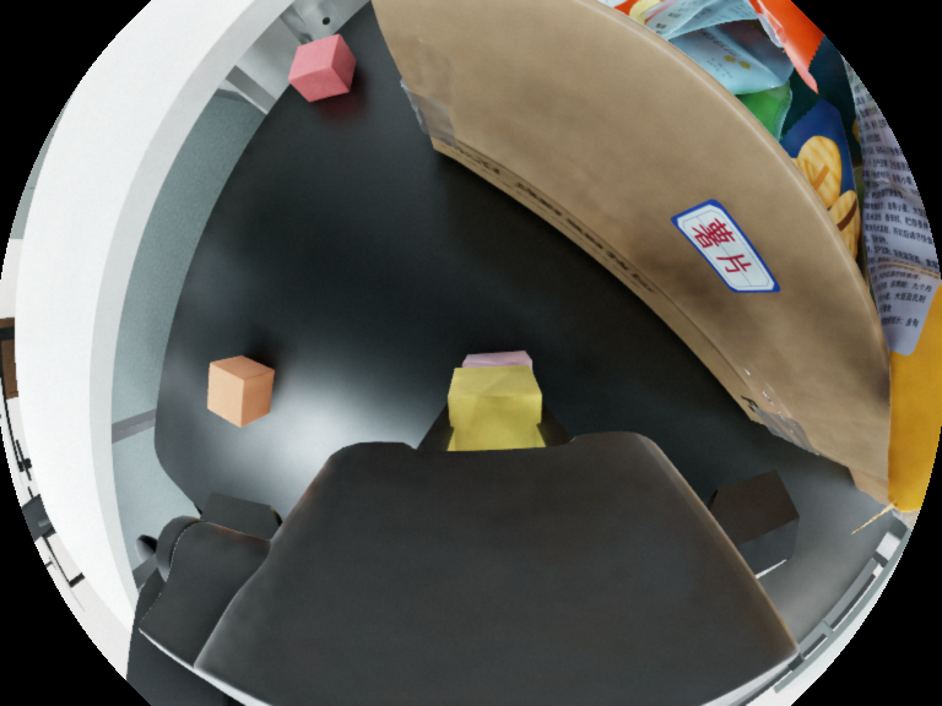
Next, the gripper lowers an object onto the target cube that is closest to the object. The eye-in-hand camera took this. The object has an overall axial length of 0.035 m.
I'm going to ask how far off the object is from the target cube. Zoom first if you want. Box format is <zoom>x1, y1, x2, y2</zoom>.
<zoom>430, 320, 590, 480</zoom>
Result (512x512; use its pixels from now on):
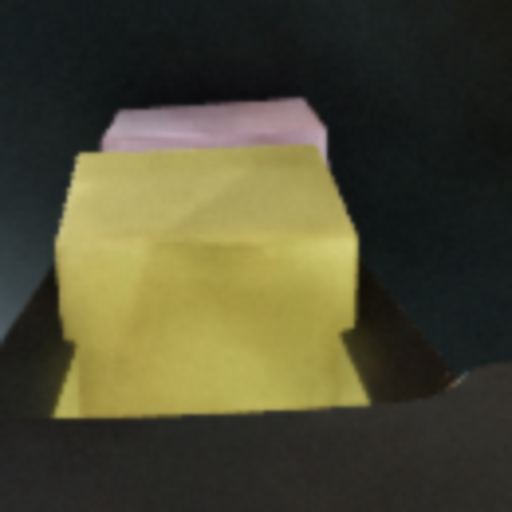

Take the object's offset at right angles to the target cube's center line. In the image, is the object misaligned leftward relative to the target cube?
Yes

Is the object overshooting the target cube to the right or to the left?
left

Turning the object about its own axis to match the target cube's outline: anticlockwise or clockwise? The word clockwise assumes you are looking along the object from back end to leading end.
Anticlockwise

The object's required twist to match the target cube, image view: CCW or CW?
CCW

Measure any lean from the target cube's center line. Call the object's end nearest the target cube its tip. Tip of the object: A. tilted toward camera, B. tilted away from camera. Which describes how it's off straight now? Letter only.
A

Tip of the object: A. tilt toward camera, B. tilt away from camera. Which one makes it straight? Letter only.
B

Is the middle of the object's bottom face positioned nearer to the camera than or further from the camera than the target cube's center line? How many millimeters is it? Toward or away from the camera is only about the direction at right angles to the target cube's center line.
0 mm

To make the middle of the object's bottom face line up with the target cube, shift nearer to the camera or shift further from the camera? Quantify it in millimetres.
0 mm

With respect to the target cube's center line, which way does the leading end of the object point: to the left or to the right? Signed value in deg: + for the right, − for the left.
-1
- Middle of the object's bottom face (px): (202, 254)
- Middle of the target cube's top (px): (220, 242)
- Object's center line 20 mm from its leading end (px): (205, 315)
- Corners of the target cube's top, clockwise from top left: (99, 138), (327, 123), (335, 340), (117, 354)
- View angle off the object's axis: 24 deg
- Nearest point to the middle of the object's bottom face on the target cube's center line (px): (221, 251)
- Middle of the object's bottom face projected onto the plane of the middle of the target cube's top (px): (202, 246)
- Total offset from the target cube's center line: 3 mm
